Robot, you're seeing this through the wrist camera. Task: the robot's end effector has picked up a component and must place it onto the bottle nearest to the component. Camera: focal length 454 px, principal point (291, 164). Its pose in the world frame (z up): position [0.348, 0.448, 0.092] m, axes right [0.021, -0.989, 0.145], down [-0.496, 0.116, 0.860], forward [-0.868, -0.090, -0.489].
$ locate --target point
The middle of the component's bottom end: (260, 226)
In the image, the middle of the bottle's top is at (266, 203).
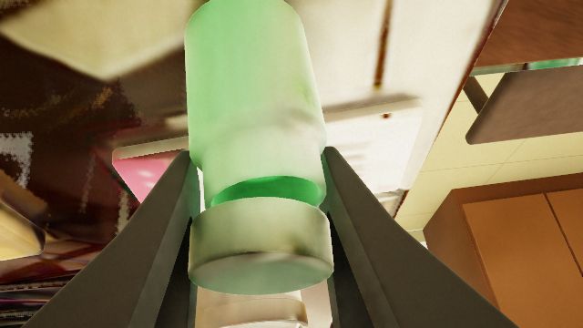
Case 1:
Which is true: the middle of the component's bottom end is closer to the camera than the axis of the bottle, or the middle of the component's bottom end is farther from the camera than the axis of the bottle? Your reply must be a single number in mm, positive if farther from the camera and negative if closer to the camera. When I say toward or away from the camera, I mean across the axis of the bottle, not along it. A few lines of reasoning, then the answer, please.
Leading end at (260, 226), bottle at (266, 203)
Gap along the axis ≈ 1.7 mm
Pushed straight on, it lands at (259, 219)
Its miss has a component of 15.0 px farther from the camera
Scale that way ≈ 1.94 px/mm
Offset = 15.0 / 1.94 = 7.7 mm
Final answer: 7.7
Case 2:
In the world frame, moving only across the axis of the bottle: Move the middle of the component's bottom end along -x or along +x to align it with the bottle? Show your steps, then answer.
Move right ≈ 1.9 mm, along [0.02, -1.00, 0.00]
Move farther from the camera ≈ -7.7 mm, along [-1.00, -0.02, 0.00]
x: 1.9 × 0.02 + -7.7 × -1.0 = 7.7 mm
Final answer: +x
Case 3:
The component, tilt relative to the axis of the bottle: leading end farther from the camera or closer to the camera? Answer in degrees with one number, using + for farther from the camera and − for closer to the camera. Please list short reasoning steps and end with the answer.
If it were straight, the component would be seen about 68° from end-on
It's seen about 67° from end-on
Its rear end leans 68 - 67 = 1° closer to the camera, so its leading end points farther from the camera
Final answer: 1
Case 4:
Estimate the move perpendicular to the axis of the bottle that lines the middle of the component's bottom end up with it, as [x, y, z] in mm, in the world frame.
[7.8, -1.7, 0.0]
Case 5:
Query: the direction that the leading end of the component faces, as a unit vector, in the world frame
[-0.02, -0.09, -1.00]
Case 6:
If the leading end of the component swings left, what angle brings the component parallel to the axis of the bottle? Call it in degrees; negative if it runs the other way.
5
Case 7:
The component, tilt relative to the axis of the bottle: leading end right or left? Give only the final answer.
right
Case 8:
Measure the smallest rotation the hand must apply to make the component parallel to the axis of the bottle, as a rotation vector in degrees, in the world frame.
[5, -1, 0]
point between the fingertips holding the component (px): (258, 165)
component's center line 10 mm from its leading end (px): (261, 272)
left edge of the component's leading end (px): (191, 230)
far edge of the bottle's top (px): (269, 226)
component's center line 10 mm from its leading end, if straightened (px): (266, 272)
